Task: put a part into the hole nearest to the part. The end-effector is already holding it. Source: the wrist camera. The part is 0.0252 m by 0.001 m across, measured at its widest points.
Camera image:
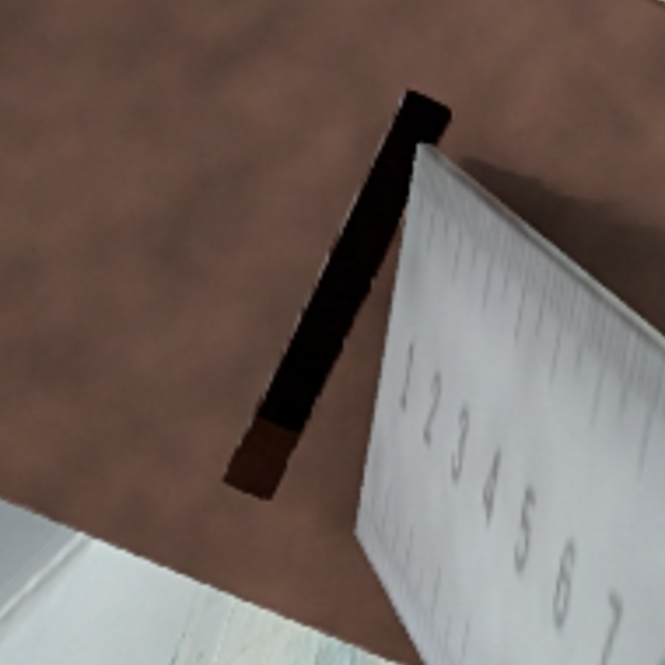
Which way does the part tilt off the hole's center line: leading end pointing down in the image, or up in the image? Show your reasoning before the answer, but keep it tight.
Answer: Leading end at (393, 341)
50 mm back along its center line: (535, 528)
If it were straight, that would be at (358, 468)
The difference has a component of 69.5 px down in the image
At about 20.73 px/mm, that's 69.5 / 20.73 = 3.4 mm
Its tail end leans asin(3.4 / 50) = 4° that way, so its leading end points up in the image
=> up
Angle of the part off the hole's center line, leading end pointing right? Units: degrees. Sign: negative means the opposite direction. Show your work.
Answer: Leading end at (393, 341)
50 mm back along its center line: (535, 528)
If it were straight, that would be at (358, 468)
The difference has a component of 174.1 px right
At about 21.69 px/mm, that's 174.1 / 21.69 = 8.0 mm
Its tail end leans asin(8.0 / 50) = 9° that way, so its leading end points left
=> -9
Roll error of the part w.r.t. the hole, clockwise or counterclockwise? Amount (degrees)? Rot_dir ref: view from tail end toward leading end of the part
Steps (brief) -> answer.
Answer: Across its leading end, its midline runs from (385, 340) to (401, 342)
Matched to the hole, that would run from (386, 338) to (401, 344)
So it's rolled about 15° counterclockwise
=> 15° counterclockwise
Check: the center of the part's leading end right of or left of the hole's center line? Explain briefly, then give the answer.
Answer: Leading end at (393, 341), hole at (337, 296)
Gap along the axis ≈ 1.7 mm
Pushed straight in, it lands at (394, 338)
Its miss has a component of 54.8 px right
Scale that way ≈ 16.47 px/mm
Offset = 54.8 / 16.47 = 3.3 mm
=> right
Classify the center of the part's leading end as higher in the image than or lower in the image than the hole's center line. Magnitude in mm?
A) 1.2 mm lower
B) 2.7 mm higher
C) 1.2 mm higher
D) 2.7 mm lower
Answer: D
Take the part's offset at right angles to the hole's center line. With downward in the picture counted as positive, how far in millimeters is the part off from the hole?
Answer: +2.7 mm
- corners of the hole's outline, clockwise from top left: (405, 86), (455, 110), (270, 503), (220, 482)
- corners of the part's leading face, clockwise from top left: (417, 144), (433, 147), (370, 534), (354, 532)
